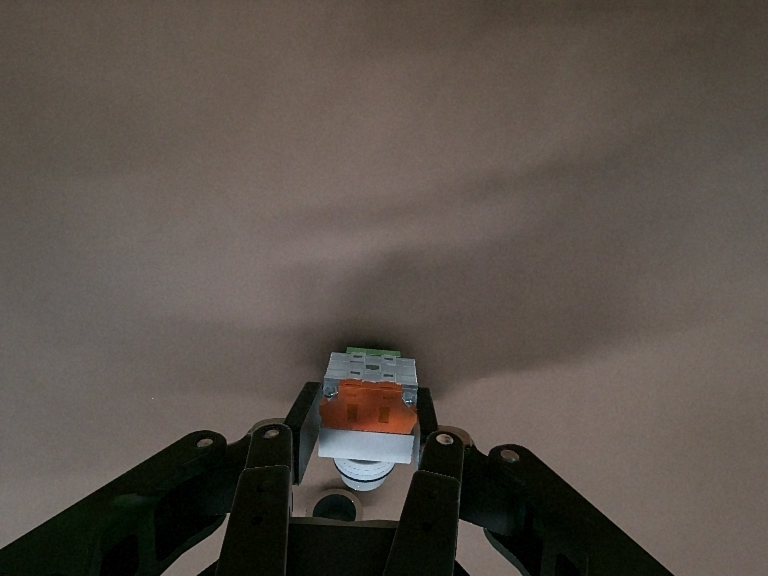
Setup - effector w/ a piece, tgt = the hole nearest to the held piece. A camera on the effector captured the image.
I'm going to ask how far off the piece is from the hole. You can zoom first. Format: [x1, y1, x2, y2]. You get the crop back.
[210, 260, 520, 570]
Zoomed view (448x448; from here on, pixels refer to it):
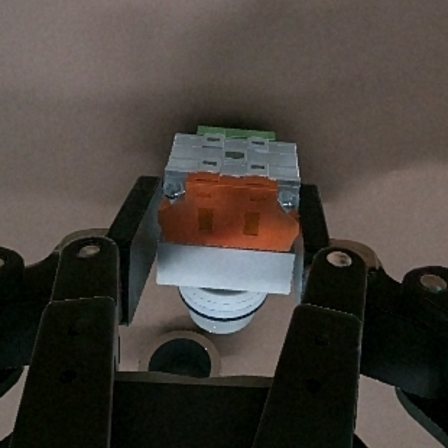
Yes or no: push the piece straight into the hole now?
No. Shift the piece 12.5 mm left and 3.7 mm farther from the camera. Then push it straight in.
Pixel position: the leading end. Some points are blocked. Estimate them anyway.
[221, 305]
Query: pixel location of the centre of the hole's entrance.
[179, 366]
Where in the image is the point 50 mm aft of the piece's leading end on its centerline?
[233, 170]
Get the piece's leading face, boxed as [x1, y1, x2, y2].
[188, 278, 255, 334]
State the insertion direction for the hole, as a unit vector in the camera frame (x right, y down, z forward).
[-0.07, 0.93, 0.36]
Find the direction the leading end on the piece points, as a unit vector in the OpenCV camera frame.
[-0.08, 0.93, 0.36]
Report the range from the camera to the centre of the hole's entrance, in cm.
21.0 cm
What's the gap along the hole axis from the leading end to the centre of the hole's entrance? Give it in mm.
32.4 mm
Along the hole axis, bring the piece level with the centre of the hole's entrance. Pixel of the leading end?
[216, 377]
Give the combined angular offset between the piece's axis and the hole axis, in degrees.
1°
